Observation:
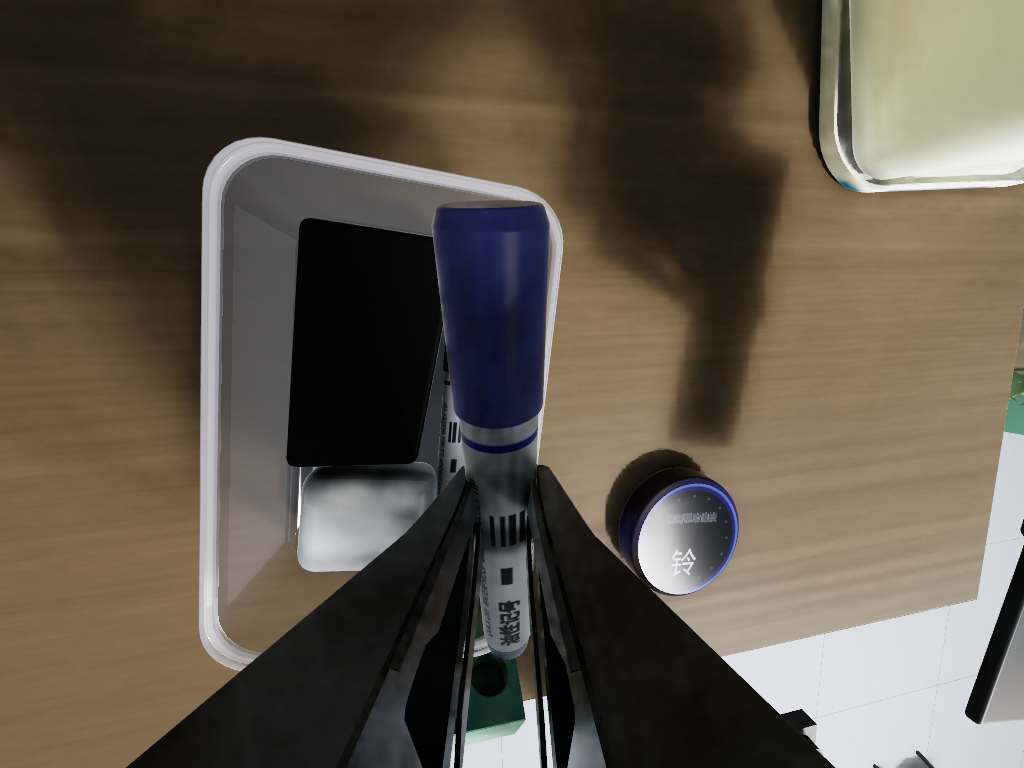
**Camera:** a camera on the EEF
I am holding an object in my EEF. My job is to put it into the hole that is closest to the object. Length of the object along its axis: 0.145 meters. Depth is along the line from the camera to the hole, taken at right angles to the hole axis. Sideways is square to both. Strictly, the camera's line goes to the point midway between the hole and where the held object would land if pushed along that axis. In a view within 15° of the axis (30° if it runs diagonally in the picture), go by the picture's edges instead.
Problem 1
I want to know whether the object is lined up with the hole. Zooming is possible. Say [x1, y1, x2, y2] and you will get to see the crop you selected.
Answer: [400, 518, 650, 768]
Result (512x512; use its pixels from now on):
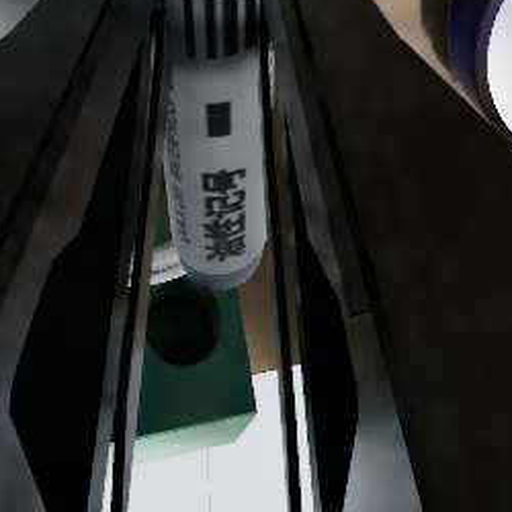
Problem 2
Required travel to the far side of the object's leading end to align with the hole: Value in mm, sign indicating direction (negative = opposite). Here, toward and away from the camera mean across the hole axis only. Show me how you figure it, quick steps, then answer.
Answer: Leading end at [220, 247], hole at [183, 320]
Gap along the axis ≈ 53.3 mm
Pushed straight in, it lands at [180, 337]
Its miss has a component of 16.3 px to the near side
Scale that way ≈ 5.31 px/mm
Offset = 16.3 / 5.31 = 3.1 mm
=> 3.1
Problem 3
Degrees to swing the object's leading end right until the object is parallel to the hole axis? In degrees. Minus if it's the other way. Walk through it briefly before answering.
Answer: Leading end at [220, 247]
50 mm back along its center line: [212, 80]
If it were straight, that would be at [280, 114]
The difference has a component of 76.5 px left
At about 7.12 px/mm, that's 76.5 / 7.12 = 10.7 mm
Its tail end leans asin(10.7 / 50) = 12° that way, so its leading end points right
=> -12
